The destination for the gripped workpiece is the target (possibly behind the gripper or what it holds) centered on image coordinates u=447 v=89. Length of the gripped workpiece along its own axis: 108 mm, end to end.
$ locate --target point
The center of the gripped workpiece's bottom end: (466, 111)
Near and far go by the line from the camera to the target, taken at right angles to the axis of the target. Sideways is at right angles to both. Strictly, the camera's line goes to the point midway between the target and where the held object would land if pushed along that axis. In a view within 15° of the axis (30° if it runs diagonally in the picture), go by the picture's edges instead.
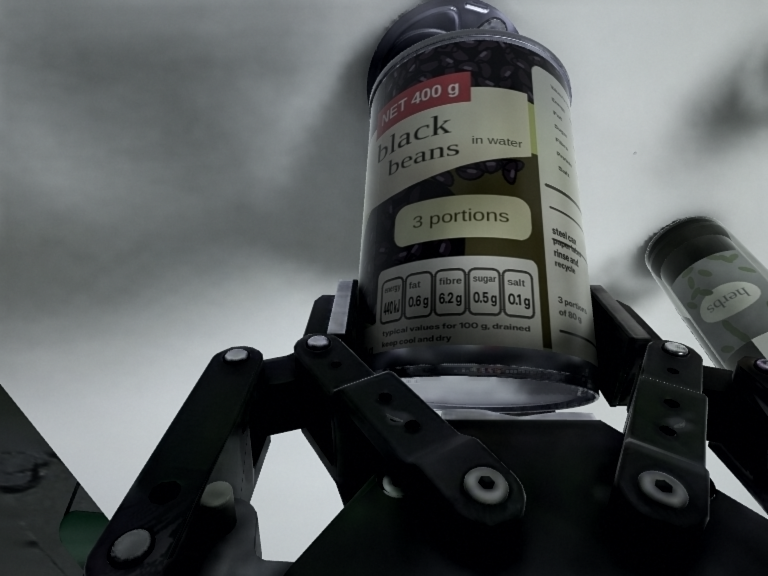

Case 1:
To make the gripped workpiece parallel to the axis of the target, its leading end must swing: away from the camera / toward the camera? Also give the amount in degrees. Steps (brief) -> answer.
Leading end at (466, 111)
50 mm back along its center line: (468, 228)
If it were straight, that would be at (495, 178)
The difference has a component of 44.4 px away from the camera
At about 2.51 px/mm, that's 44.4 / 2.51 = 17.7 mm
Its tail end leans asin(17.7 / 50) = 21° that way, so its leading end points toward the camera
Final answer: Away, 21°

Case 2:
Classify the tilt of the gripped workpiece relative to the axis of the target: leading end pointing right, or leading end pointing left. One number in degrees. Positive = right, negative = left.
+17
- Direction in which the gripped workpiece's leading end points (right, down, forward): [0.05, -0.93, 0.35]
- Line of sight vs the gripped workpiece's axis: 49°
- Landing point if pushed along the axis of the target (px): (456, 88)
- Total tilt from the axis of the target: 27°
